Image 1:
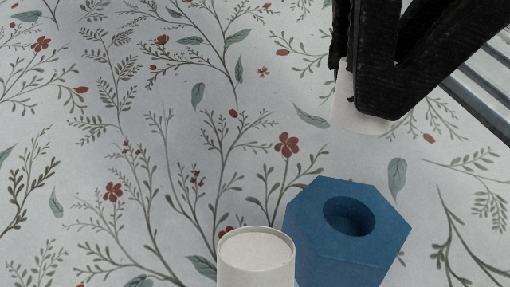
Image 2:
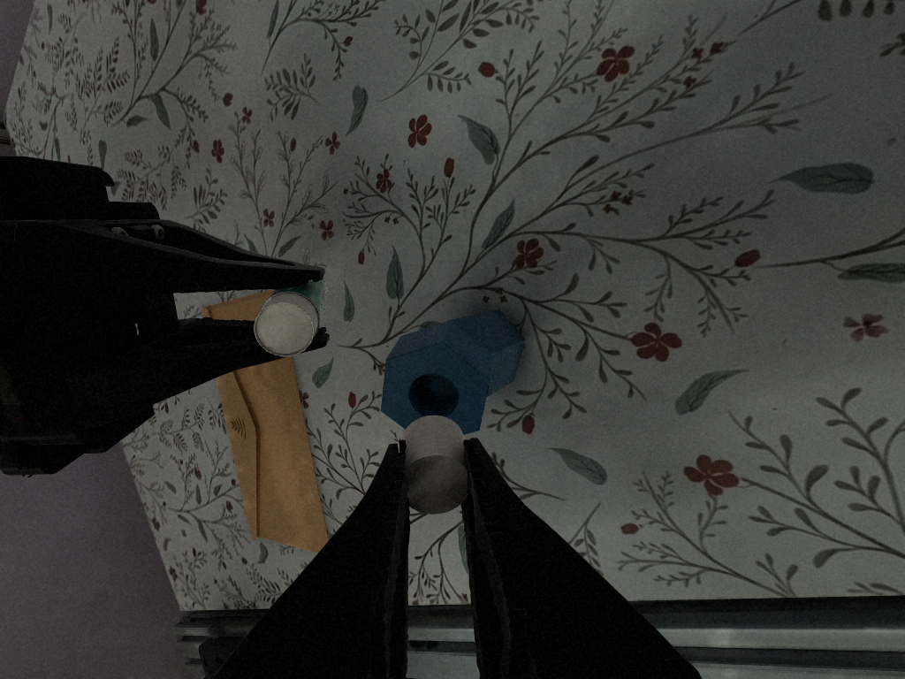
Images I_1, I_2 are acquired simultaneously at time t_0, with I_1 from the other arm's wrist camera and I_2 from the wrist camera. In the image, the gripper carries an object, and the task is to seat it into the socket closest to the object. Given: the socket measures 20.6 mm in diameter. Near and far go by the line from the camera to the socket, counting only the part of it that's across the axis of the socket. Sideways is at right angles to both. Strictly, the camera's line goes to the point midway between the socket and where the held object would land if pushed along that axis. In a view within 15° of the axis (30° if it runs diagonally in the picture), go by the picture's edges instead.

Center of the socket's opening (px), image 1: (348, 215)
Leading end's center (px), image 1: (359, 123)
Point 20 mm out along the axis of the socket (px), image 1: (363, 176)
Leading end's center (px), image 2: (432, 442)
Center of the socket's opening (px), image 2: (433, 396)
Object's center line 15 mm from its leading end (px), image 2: (434, 472)
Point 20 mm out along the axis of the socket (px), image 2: (424, 423)
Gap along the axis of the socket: 38 mm
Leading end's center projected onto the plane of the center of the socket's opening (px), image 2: (447, 385)
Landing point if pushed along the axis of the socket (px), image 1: (332, 202)
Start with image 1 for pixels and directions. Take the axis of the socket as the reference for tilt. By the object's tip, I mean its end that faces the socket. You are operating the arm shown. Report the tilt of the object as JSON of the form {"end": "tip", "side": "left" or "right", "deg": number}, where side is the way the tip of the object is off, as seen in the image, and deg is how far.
{"end": "tip", "side": "right", "deg": 5.5}
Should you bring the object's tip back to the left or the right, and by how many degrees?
The left, 5.5°
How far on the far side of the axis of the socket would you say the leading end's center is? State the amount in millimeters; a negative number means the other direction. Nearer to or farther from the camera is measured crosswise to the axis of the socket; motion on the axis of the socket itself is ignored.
3
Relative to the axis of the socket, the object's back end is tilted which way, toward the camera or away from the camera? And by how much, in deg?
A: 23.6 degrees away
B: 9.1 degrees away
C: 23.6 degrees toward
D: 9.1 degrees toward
B
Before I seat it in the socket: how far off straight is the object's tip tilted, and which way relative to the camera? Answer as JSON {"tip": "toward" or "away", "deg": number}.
{"tip": "toward", "deg": 9.1}
